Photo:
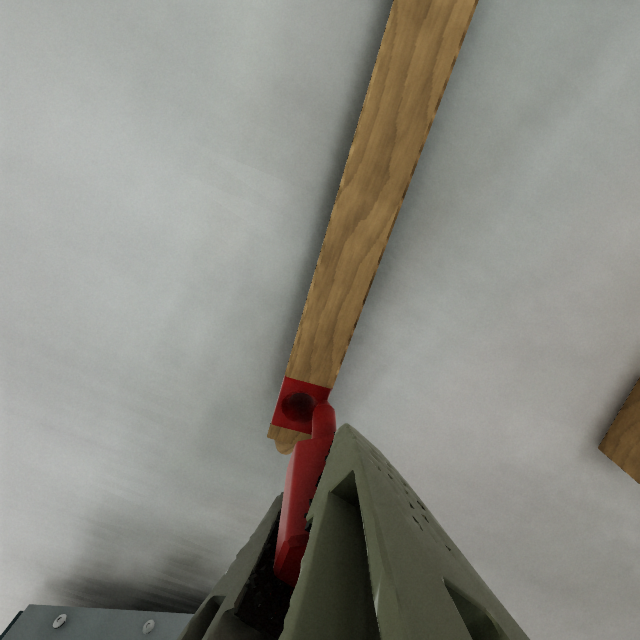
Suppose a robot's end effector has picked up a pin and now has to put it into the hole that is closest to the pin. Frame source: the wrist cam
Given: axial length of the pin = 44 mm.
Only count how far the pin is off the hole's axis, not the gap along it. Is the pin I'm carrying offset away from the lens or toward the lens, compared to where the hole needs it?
It's offset toward the lens.

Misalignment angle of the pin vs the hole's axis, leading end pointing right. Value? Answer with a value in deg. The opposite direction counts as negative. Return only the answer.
-1.5

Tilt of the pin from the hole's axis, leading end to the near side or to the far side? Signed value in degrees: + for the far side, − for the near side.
+0.4
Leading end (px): [323, 403]
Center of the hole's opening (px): [300, 407]
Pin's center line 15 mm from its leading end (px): [324, 438]
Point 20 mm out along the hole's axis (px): [292, 458]
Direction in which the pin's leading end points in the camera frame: [0.00, -0.35, 0.94]
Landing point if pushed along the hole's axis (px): [323, 402]
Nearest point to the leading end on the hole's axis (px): [300, 408]
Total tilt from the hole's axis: 1.6°
